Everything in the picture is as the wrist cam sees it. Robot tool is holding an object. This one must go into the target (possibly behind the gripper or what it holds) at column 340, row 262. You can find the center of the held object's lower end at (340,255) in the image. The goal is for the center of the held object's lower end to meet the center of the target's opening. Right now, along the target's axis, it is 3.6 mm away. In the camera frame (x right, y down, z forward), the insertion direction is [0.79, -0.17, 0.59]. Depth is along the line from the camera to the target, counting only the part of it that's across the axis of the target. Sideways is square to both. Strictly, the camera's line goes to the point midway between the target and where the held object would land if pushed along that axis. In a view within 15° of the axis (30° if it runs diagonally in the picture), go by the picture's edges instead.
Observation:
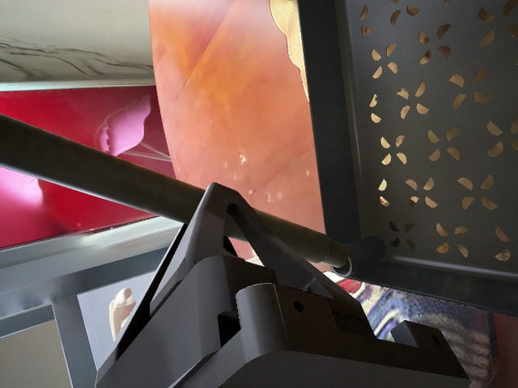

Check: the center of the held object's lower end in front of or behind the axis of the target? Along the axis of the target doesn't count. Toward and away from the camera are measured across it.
in front
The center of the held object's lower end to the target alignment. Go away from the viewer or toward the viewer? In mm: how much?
6.1 mm away
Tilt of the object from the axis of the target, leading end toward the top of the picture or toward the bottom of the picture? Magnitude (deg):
27° down
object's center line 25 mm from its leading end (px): (307,244)
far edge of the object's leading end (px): (331,258)
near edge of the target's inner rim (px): (348,259)
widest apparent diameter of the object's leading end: 24 px
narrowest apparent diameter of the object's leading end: 18 px
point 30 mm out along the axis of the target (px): (302,278)
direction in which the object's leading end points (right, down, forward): [0.80, 0.32, 0.51]
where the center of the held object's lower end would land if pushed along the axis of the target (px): (344,254)
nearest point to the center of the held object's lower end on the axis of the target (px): (335,264)
